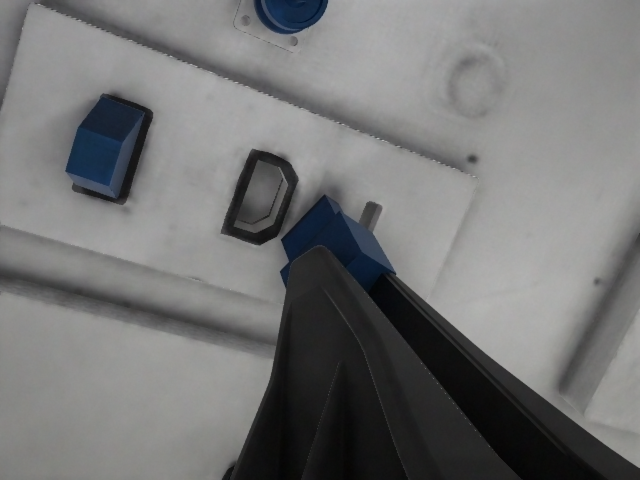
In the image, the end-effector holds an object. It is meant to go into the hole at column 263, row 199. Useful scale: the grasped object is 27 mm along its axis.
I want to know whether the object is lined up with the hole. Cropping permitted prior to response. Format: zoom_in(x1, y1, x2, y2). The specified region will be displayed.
zoom_in(200, 110, 420, 330)
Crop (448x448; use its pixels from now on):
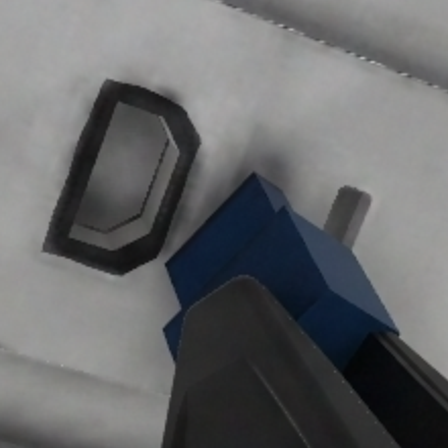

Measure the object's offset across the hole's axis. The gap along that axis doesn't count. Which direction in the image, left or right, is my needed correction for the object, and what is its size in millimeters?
Left, 12.0 mm

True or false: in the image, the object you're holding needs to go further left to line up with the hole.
True

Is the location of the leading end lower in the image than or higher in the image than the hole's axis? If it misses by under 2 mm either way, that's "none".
Lower

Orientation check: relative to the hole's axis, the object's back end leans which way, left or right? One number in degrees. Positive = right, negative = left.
5

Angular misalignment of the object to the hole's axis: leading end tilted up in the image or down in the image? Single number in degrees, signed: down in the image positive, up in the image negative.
-21
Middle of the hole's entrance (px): (128, 182)
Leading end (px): (230, 232)
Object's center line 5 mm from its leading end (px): (241, 256)
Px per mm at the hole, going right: 8.1
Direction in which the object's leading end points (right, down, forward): [-0.28, -0.60, 0.75]
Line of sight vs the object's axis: 40 deg
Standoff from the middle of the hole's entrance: 3.8 mm
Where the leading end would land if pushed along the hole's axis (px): (224, 224)
